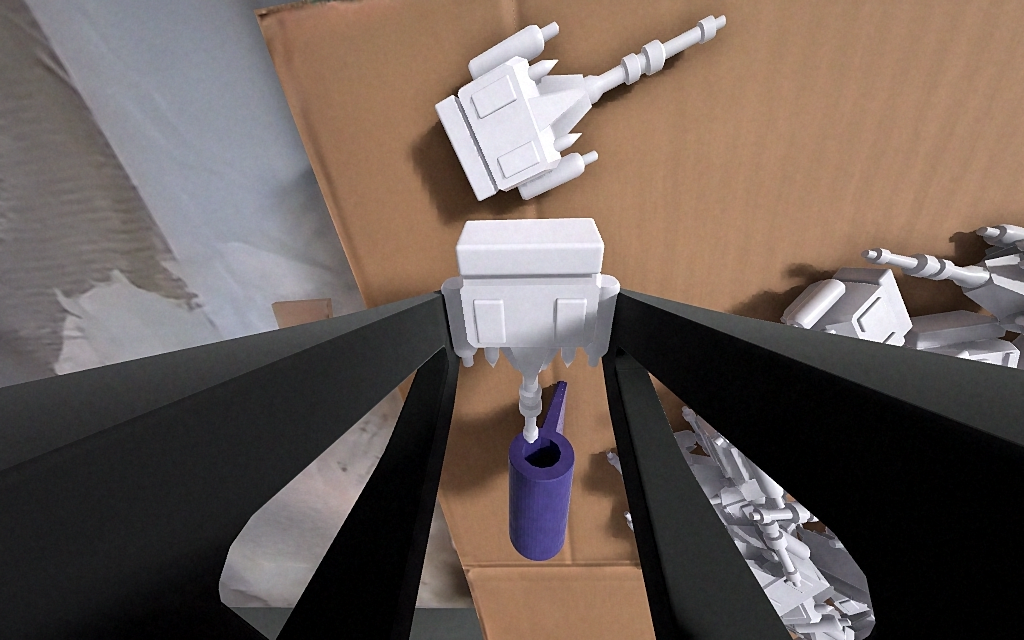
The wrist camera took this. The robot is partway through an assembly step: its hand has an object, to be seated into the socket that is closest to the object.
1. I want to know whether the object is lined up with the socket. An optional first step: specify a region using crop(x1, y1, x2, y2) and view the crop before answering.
crop(460, 350, 640, 530)
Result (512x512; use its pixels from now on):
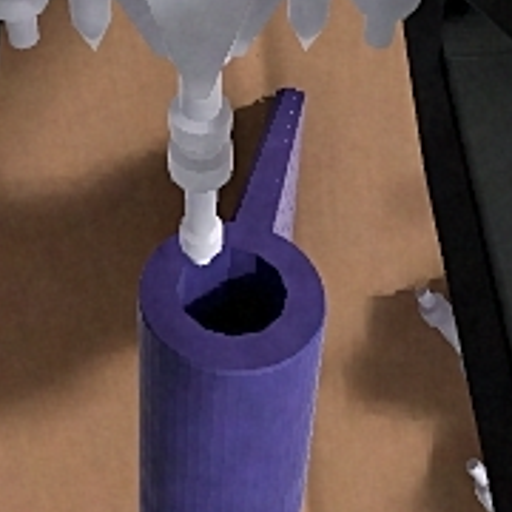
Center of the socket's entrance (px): (231, 289)
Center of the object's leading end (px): (201, 255)
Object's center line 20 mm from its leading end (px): (200, 128)
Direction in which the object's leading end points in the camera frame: [0.04, 0.80, 0.60]
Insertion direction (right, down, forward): [0.00, 0.89, 0.46]
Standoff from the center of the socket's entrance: 4 mm
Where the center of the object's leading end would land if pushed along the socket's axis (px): (200, 285)
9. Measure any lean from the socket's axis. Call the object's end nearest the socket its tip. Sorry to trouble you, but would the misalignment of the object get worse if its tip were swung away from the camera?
Yes
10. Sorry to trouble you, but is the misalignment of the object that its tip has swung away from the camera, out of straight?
Yes
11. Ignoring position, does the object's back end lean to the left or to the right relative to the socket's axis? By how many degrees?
1° left
